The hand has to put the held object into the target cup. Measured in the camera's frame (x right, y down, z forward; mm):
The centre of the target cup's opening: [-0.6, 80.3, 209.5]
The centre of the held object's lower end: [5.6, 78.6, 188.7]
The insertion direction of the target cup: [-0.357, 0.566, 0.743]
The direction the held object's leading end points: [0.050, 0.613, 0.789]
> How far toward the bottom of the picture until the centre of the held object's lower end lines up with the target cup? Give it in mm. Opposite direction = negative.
-11.2
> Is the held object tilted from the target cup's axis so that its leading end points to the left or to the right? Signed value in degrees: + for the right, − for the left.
24
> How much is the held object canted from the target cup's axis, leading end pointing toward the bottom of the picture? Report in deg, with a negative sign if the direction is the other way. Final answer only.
1
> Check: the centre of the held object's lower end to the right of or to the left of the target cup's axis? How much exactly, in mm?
Left, 0.6 mm
